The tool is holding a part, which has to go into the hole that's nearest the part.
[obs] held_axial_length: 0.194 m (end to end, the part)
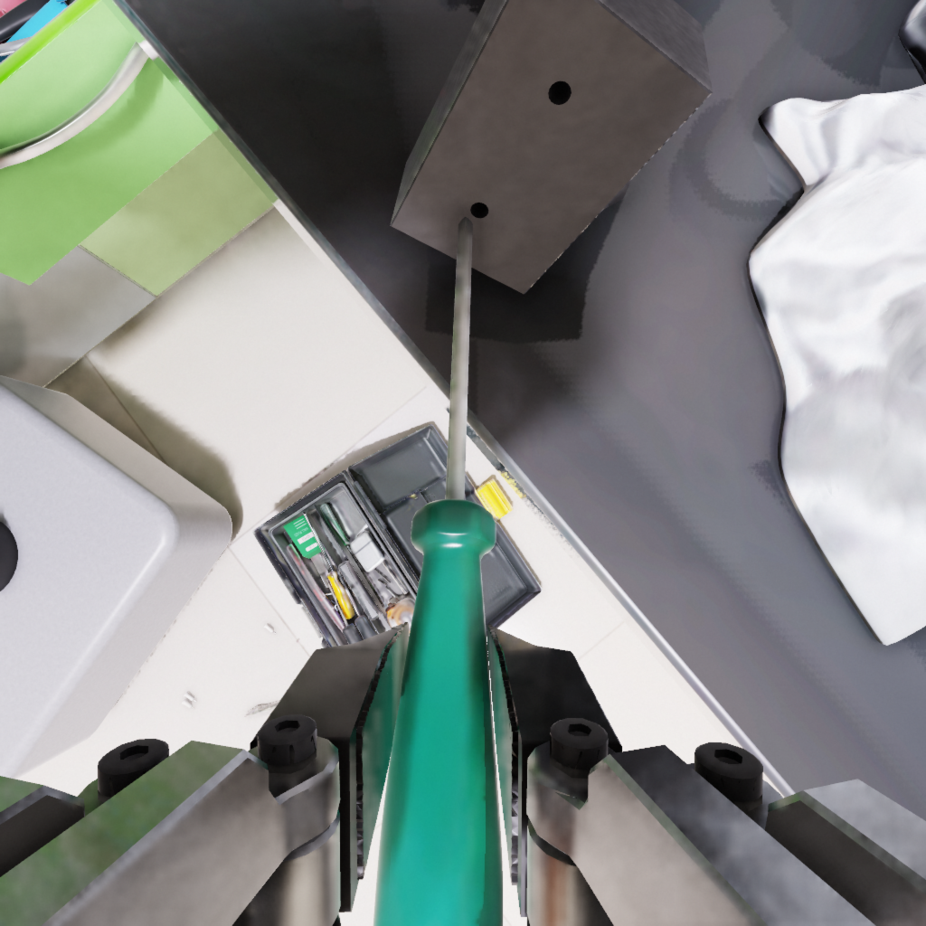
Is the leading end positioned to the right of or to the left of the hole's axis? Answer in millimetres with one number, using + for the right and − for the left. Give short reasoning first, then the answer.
Leading end at [465, 221], hole at [479, 210]
Gap along the axis ≈ 2.9 mm
Pushed straight in, it lands at [466, 215]
Its miss has a component of 12.1 px to the left
Scale that way ≈ 3.17 px/mm
Offset = 12.1 / 3.17 = 3.8 mm
=> -3.8
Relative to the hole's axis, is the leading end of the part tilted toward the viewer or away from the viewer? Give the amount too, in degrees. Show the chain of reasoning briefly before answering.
If it were straight, the part would be seen about 39° from end-on
It's seen about 40° from end-on
Its back end leans 40 - 39 = 1° away from the viewer, so its leading end points toward the viewer
=> 1° toward
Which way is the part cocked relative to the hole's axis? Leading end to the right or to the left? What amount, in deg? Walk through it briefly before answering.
Leading end at [465, 221]
50 mm back along its center line: [461, 348]
If it were straight, that would be at [445, 345]
The difference has a component of 16.2 px to the right
At about 3.65 px/mm, that's 16.2 / 3.65 = 4.4 mm
Its back end leans asin(4.4 / 50) = 5° that way, so its leading end points to the left
=> 5° left
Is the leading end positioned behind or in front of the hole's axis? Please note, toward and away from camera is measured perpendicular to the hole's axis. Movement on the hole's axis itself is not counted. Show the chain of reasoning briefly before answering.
Leading end at [465, 221], hole at [479, 210]
Gap along the axis ≈ 2.9 mm
Pushed straight in, it lands at [466, 215]
Its miss has a component of 6.8 px away from the viewer
Scale that way ≈ 2.74 px/mm
Offset = 6.8 / 2.74 = 2.5 mm
=> behind
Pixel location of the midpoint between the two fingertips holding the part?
[448, 634]
